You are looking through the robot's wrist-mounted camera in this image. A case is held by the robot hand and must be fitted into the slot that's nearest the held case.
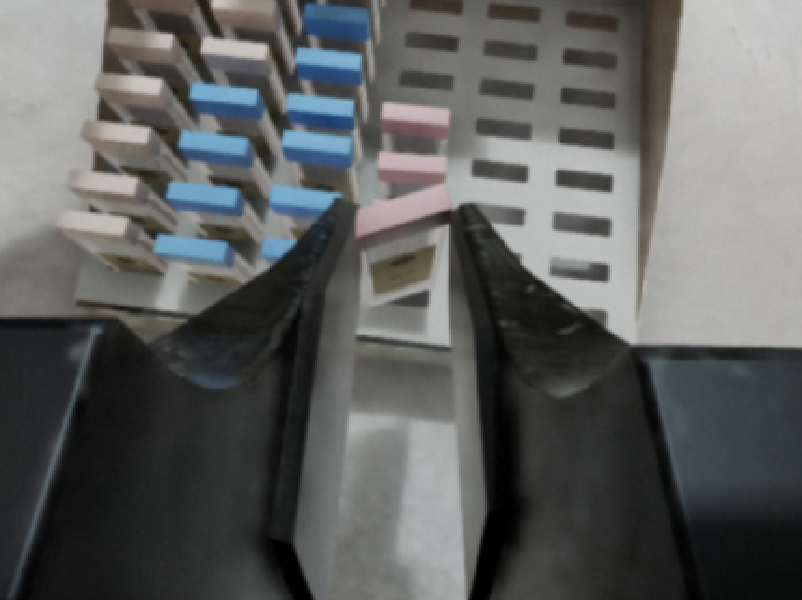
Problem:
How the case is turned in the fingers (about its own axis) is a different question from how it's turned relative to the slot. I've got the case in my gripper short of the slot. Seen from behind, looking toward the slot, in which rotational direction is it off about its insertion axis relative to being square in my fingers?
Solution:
Counter-clockwise

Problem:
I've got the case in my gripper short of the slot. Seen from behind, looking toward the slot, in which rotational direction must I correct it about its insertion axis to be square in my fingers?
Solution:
Clockwise

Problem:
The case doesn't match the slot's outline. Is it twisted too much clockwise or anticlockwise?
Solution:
anticlockwise

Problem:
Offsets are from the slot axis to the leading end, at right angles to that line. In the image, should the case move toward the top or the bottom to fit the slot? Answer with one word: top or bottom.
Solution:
top

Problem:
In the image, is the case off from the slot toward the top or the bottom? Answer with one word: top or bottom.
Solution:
bottom
